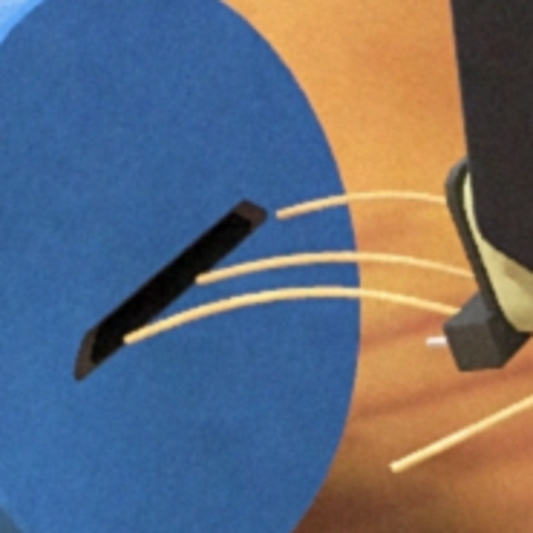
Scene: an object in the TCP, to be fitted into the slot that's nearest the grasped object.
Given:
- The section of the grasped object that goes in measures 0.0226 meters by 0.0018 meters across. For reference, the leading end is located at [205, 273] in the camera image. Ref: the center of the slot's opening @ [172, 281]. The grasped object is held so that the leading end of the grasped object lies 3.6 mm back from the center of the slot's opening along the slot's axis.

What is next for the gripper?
It's lined up and straight, so slide it straight in.
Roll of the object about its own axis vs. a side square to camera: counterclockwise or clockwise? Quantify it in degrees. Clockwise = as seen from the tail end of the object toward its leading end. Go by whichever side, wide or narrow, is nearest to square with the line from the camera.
Counterclockwise, 22 deg
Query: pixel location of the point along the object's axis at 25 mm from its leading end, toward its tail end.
[459, 237]
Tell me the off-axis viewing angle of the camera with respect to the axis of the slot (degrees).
48 deg
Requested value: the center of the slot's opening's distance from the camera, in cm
17.9 cm
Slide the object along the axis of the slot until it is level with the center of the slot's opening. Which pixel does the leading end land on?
[172, 277]
